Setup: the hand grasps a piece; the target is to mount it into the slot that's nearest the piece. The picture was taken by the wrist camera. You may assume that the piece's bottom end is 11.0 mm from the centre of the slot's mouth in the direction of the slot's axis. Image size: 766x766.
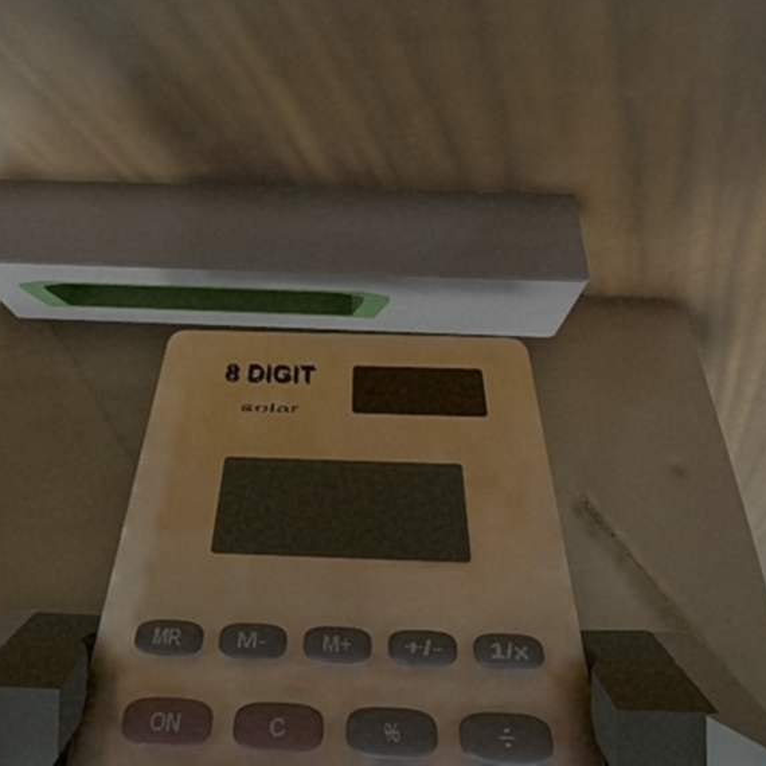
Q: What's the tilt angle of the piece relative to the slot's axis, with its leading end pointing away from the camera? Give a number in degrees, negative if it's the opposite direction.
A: 8

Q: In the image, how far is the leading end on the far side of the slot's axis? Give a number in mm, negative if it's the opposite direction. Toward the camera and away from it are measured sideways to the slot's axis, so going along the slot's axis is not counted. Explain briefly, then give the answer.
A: Leading end at (346, 339), slot at (204, 299)
Gap along the axis ≈ 11.0 mm
Pushed straight in, it lands at (348, 278)
Its miss has a component of 36.3 px nearer to the camera
Scale that way ≈ 2.74 px/mm
Offset = 36.3 / 2.74 = 13.2 mm
Final answer: -13.2

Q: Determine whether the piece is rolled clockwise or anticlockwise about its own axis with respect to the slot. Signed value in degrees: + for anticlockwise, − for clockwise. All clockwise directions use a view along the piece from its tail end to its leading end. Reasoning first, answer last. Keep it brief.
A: Across its leading end, its midline runs from (176, 335) to (519, 343)
Matched to the slot, that would run from (176, 335) to (519, 343)
So it's rolled about 0°
Final answer: 0

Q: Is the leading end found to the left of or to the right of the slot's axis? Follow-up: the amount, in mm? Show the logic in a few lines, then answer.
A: Leading end at (346, 339), slot at (204, 299)
Gap along the axis ≈ 11.0 mm
Pushed straight in, it lands at (348, 278)
Its miss has a component of 140.7 px to the right
Scale that way ≈ 5.78 px/mm
Offset = 140.7 / 5.78 = 24.3 mm
Final answer: Right, 24.3 mm

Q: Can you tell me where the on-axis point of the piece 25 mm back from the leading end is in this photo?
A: (342, 500)

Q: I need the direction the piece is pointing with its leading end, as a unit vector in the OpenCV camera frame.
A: [0.04, -0.76, 0.65]

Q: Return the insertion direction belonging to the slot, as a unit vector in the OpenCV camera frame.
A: [0.05, -0.84, 0.53]

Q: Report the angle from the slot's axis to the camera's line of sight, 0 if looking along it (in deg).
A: 63°

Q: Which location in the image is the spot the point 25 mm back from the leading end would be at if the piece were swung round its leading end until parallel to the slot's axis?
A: (338, 507)
